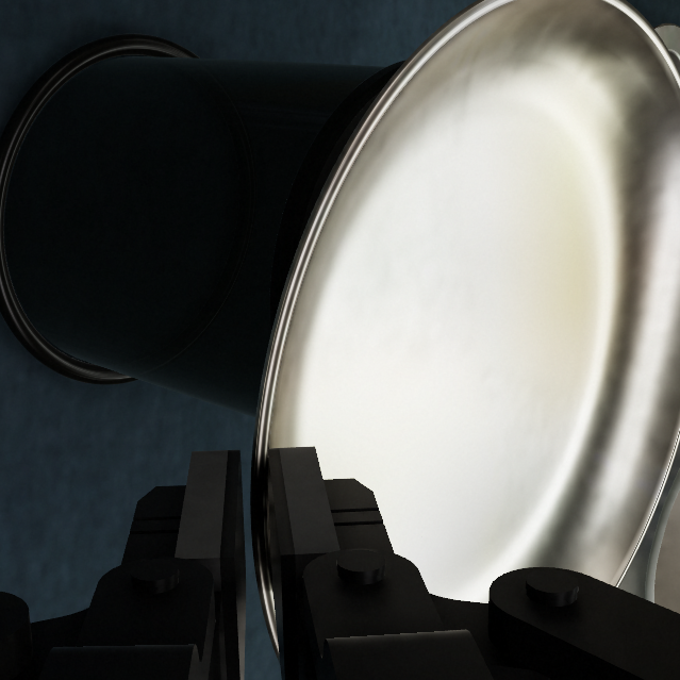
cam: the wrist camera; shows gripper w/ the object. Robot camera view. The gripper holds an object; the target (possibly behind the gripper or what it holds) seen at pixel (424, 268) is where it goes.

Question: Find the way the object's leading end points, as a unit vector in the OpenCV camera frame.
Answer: [-0.70, -0.21, 0.68]
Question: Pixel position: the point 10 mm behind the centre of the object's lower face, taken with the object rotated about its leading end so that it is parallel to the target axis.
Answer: (516, 382)
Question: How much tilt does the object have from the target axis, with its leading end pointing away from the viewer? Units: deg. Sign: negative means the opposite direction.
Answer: 1
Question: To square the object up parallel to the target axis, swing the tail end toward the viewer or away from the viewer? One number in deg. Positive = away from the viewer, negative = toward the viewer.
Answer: 1
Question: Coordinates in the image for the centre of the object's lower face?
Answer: (470, 370)
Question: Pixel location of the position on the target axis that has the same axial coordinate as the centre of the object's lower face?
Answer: (518, 287)
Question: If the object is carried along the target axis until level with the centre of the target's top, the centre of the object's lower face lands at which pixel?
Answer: (376, 344)
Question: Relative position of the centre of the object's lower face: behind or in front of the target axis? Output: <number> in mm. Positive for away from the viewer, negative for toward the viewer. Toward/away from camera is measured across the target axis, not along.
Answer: -9.7
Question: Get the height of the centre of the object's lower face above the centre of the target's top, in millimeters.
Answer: 22.5
